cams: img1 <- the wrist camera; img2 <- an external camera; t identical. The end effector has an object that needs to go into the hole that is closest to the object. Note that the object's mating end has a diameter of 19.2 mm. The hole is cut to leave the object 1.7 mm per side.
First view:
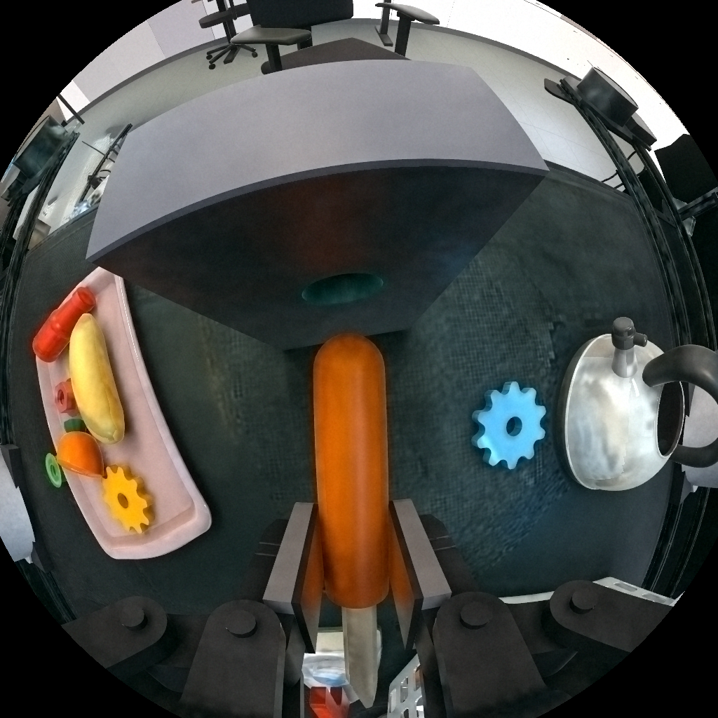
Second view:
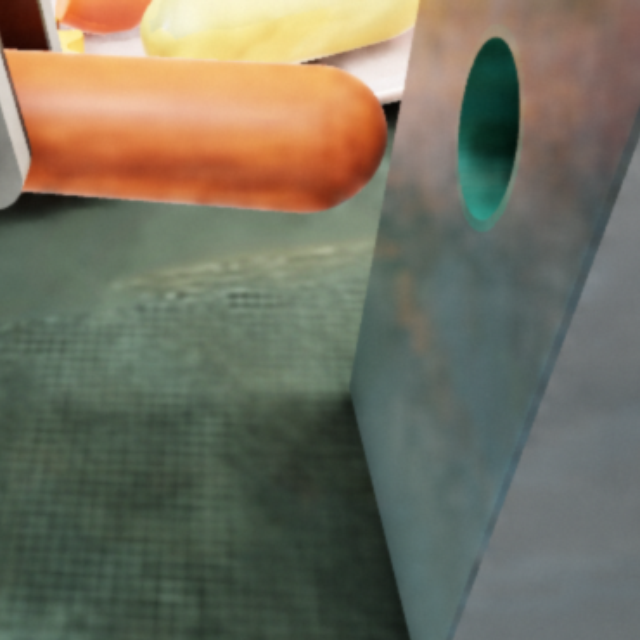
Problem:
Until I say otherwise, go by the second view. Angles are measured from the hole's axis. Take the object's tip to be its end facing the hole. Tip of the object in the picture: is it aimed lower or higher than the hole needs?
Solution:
lower

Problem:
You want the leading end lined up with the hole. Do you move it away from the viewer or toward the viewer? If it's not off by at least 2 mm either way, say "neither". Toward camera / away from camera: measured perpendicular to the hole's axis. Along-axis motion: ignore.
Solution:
neither

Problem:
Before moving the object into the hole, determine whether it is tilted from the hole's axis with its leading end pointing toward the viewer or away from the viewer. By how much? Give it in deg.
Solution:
5.1 degrees toward

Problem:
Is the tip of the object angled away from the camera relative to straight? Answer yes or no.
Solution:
no
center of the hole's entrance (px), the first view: x=342, y=290
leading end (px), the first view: x=348, y=333
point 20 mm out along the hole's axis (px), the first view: x=354, y=362
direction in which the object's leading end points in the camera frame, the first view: [-0.03, -0.99, 0.15]
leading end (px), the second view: x=386, y=145
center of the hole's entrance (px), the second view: x=486, y=130
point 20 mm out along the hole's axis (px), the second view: x=324, y=140
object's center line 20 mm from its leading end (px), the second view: x=231, y=135
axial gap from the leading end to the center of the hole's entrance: 12 mm
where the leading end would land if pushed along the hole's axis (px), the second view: x=482, y=139
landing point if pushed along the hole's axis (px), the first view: x=341, y=292

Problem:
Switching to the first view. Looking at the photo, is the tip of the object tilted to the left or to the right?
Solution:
To the right.

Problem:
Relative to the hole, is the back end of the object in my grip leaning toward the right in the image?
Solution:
No
